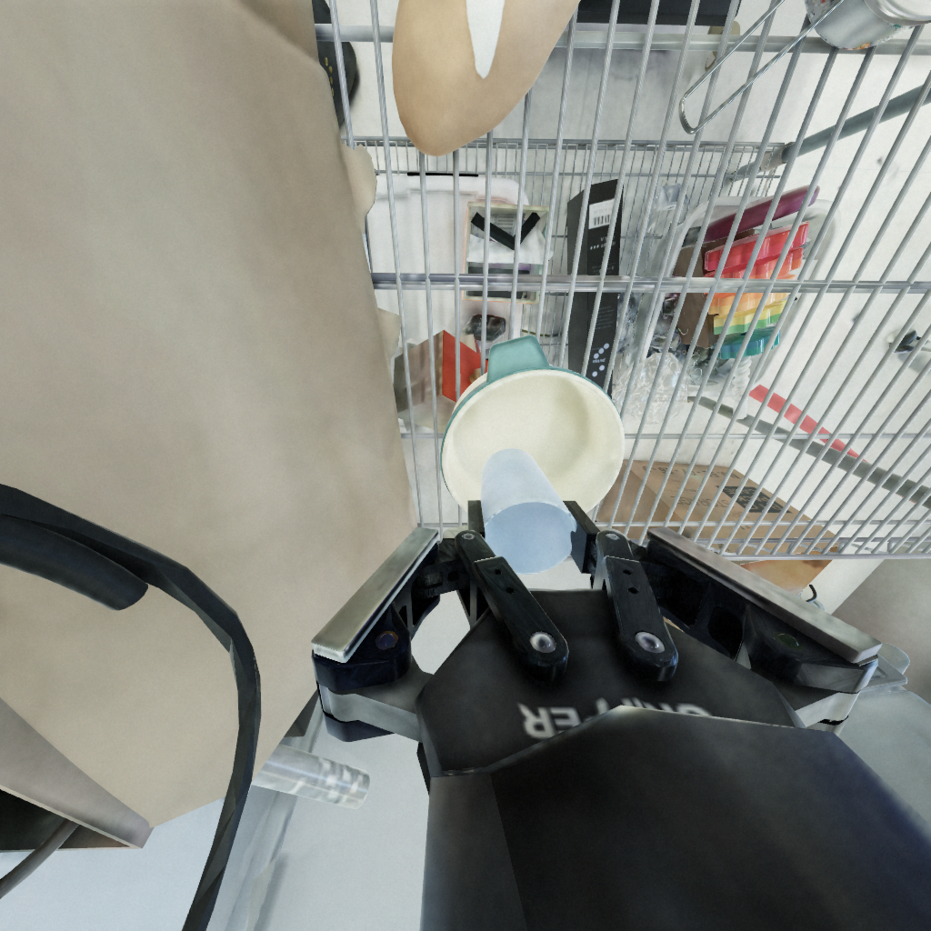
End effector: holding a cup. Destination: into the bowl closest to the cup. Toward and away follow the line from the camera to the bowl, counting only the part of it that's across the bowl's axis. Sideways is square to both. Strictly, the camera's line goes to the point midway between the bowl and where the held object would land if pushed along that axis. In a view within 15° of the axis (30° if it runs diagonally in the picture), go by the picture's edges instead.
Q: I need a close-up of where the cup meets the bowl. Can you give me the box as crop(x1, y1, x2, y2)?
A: crop(270, 300, 610, 640)
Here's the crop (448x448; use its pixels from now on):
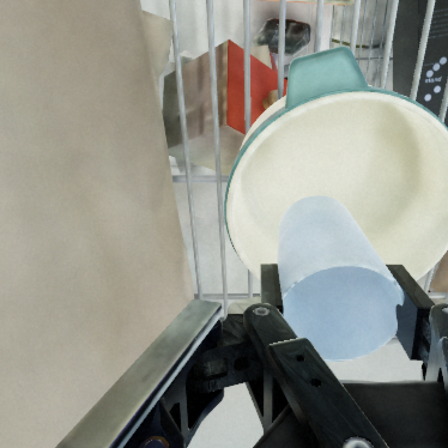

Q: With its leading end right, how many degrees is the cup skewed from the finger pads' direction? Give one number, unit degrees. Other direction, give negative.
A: -1
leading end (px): (315, 227)
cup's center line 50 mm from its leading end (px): (332, 288)
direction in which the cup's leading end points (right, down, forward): [-0.01, -0.49, 0.87]
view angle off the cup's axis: 32°
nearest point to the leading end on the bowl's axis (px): (347, 218)
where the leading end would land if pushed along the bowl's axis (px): (314, 225)
